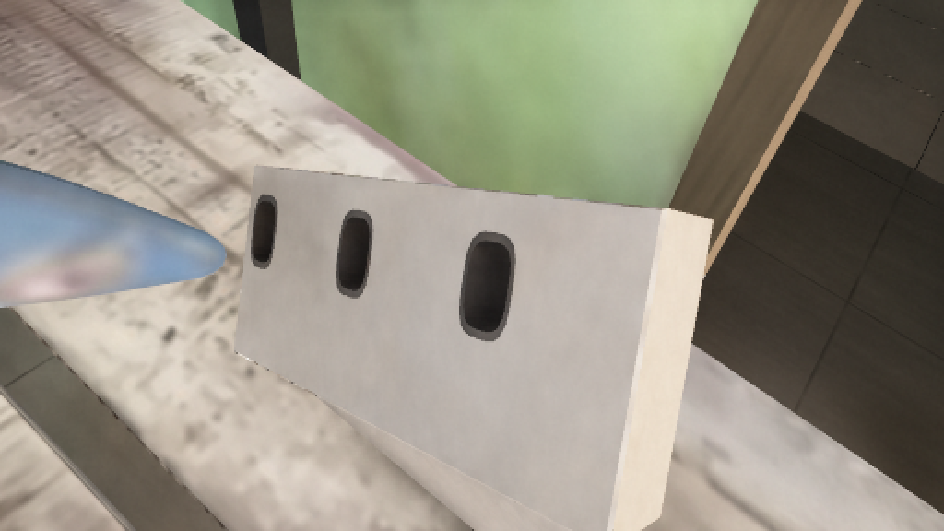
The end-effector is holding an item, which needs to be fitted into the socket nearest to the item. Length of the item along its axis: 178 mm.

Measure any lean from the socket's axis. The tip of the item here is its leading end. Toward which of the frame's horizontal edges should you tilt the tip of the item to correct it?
Toward the top edge

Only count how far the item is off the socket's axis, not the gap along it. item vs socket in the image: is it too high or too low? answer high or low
low
